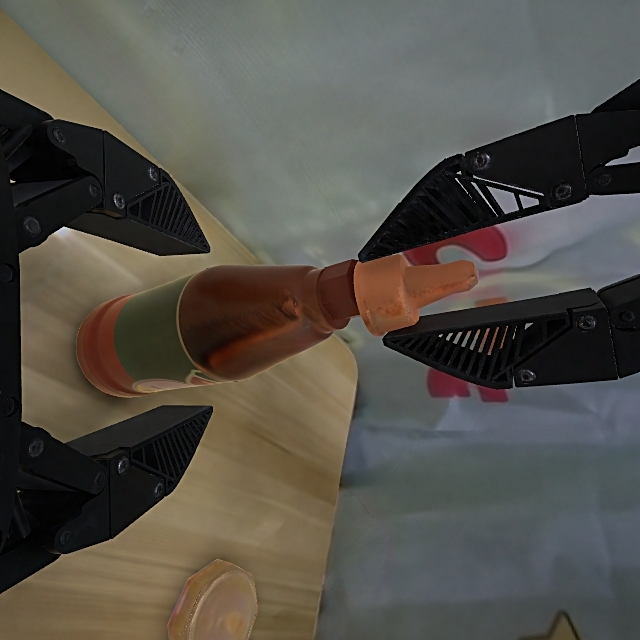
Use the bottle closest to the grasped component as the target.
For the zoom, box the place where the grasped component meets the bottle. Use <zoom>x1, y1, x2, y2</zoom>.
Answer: <zoom>330, 210, 530, 410</zoom>
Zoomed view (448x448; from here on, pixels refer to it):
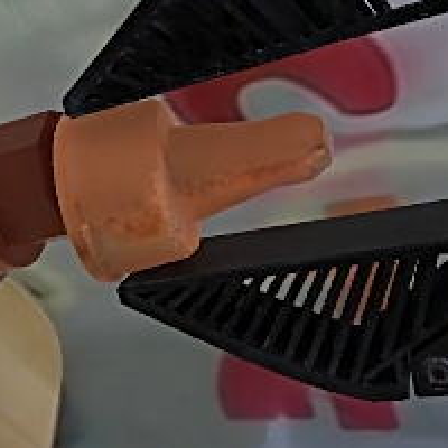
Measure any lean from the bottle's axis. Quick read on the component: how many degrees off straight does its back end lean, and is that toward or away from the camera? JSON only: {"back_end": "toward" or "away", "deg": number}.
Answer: {"back_end": "away", "deg": 9}
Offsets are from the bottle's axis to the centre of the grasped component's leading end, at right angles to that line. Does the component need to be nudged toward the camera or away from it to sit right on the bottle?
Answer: Away from it
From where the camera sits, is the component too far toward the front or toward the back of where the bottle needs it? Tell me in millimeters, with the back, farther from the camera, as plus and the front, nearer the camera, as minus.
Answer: -2 mm
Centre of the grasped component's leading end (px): (87, 198)
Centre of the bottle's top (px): (72, 172)
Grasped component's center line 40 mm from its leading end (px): (314, 145)
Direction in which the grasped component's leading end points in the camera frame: [-0.88, 0.19, 0.43]
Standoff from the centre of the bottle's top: 3 mm
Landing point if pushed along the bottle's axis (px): (73, 201)
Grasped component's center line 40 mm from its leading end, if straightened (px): (308, 147)
